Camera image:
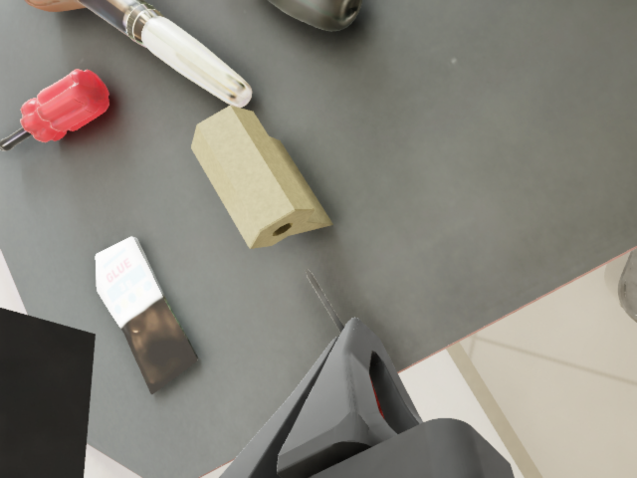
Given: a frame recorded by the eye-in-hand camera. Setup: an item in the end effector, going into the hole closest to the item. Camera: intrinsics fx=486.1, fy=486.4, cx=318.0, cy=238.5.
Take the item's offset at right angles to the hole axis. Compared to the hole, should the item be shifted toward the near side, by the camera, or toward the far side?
Toward the near side, 8.9 mm.
